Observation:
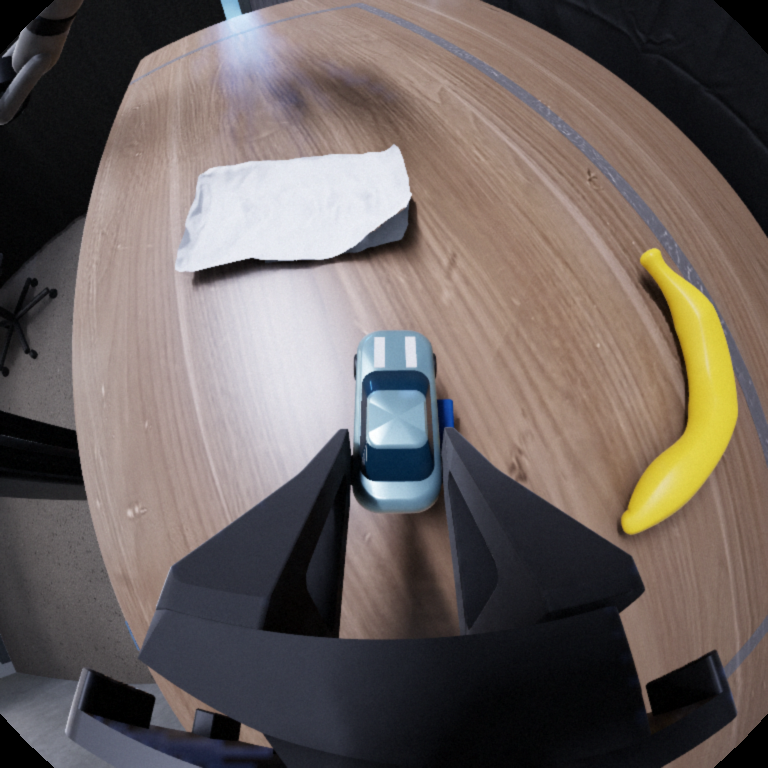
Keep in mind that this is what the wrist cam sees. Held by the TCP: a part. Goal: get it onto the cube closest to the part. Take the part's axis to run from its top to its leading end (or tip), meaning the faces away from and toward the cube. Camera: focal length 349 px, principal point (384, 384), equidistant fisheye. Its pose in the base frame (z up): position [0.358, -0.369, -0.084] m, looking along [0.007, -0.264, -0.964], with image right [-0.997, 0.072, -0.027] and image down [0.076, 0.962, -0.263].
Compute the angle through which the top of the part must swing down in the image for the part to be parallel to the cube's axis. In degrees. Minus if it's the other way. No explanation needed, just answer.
+13
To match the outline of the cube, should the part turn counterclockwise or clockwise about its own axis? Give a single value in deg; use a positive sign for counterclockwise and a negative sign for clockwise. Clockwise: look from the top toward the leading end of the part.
+1
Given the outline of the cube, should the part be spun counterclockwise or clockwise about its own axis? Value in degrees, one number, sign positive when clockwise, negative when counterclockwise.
-1
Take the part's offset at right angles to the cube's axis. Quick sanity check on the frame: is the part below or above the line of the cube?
Above
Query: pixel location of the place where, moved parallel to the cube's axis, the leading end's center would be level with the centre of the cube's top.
(395, 425)
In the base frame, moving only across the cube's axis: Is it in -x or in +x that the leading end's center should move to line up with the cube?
-x
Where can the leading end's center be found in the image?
(395, 421)
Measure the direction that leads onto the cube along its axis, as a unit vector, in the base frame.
[0.00, 0.00, -1.00]
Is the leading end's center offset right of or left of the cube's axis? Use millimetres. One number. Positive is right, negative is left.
-13
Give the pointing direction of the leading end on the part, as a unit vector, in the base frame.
[0.03, 0.22, -0.98]
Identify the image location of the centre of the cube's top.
(425, 428)
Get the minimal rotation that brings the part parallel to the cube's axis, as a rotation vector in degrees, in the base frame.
[-13, 2, 0]
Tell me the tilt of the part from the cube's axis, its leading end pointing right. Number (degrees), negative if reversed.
-1
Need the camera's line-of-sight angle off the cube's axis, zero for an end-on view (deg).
9°
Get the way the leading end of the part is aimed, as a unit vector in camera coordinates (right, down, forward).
[0.02, 0.47, 0.88]
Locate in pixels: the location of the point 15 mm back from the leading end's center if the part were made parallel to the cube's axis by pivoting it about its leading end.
(395, 414)
